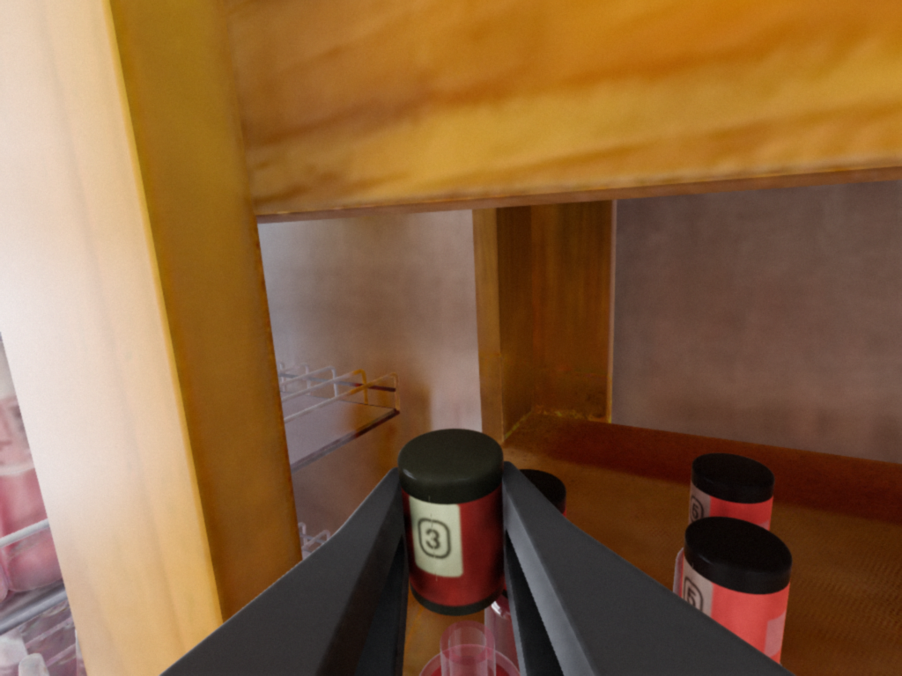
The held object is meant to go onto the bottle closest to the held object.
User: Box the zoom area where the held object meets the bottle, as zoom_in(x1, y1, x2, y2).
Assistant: zoom_in(180, 286, 570, 676)
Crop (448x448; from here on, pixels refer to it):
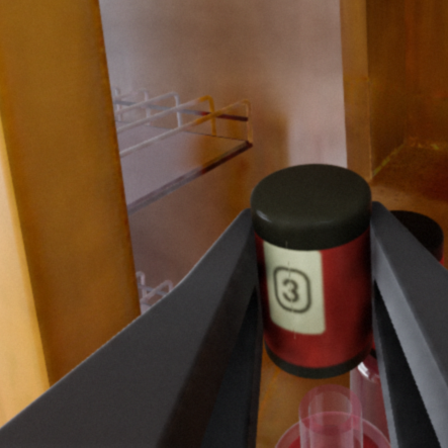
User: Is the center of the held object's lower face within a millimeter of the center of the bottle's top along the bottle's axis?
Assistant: No
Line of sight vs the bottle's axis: 45.8°
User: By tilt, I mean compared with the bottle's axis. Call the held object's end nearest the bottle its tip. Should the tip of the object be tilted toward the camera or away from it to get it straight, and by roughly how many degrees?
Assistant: Toward the camera, 3.2°
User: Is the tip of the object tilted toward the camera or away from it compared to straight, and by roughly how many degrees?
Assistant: Away from the camera, 3.2°
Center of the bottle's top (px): [330, 408]
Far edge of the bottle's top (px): [328, 383]
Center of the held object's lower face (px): [318, 334]
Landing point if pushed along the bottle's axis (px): [323, 414]
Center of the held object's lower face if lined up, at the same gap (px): [326, 328]
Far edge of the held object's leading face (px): [317, 297]
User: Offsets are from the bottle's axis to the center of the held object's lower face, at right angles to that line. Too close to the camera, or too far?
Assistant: Too close.
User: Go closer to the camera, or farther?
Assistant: Farther.
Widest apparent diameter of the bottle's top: 63 px
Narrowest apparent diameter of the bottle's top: 51 px
